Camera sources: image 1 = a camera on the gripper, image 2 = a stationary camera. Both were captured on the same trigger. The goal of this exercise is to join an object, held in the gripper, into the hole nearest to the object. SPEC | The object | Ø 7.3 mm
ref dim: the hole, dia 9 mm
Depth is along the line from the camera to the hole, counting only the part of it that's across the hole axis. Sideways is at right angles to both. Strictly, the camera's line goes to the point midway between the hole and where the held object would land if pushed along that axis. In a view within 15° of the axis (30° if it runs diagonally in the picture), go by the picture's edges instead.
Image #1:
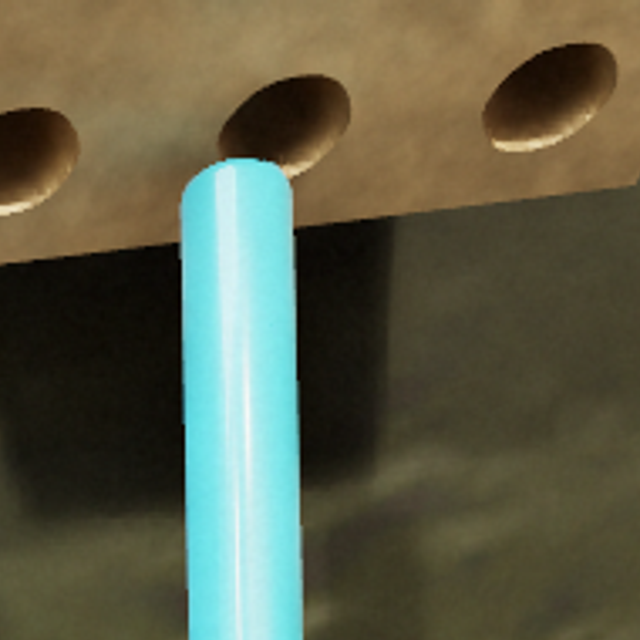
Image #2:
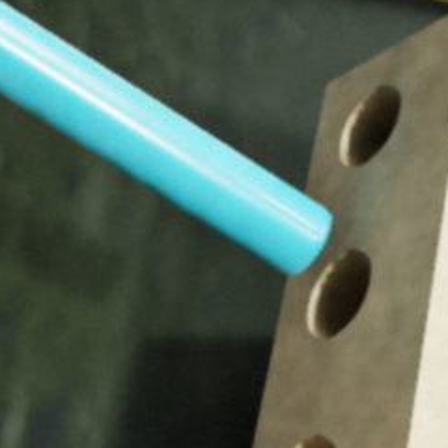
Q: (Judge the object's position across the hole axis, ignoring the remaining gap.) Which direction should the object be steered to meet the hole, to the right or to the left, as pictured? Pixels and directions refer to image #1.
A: It should be steered to the right.

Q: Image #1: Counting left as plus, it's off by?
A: 3.8 mm

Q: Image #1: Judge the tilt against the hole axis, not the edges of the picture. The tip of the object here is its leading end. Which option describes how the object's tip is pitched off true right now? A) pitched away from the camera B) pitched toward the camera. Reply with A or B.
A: B

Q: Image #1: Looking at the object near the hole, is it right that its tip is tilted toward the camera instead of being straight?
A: Yes

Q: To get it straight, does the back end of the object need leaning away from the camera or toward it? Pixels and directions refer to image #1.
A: Toward the camera

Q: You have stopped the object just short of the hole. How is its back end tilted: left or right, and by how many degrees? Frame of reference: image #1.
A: Left, 12°

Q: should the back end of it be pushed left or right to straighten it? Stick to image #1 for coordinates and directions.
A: right
